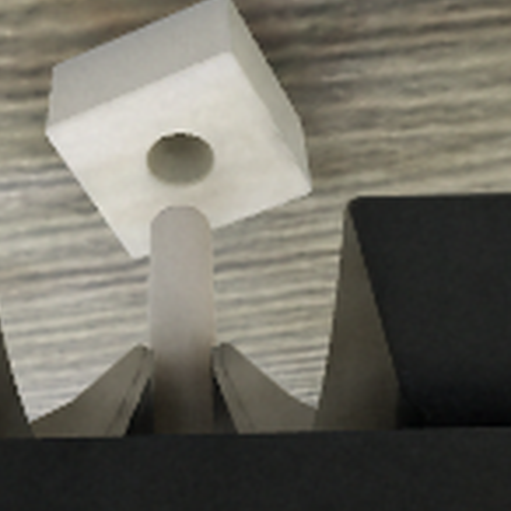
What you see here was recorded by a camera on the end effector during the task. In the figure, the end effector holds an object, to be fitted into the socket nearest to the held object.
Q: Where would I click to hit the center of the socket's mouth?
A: [180, 162]
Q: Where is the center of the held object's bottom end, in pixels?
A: [180, 226]
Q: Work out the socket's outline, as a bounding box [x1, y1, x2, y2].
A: [147, 136, 214, 187]
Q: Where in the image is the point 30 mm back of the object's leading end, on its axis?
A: [181, 418]
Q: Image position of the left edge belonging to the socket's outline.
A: [146, 163]
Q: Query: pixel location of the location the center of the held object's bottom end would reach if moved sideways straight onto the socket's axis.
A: [181, 186]
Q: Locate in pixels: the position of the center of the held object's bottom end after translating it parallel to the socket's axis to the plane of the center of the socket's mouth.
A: [179, 201]
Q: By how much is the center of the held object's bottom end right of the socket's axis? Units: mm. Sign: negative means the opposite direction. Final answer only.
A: -0.3
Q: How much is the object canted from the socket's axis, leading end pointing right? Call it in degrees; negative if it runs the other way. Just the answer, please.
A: 1
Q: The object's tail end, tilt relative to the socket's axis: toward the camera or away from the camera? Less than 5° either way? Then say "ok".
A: ok
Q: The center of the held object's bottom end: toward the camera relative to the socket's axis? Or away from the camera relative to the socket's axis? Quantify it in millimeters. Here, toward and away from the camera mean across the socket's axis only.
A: Away, 7.5 mm
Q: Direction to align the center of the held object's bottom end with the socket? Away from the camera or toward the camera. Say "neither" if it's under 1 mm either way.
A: Toward
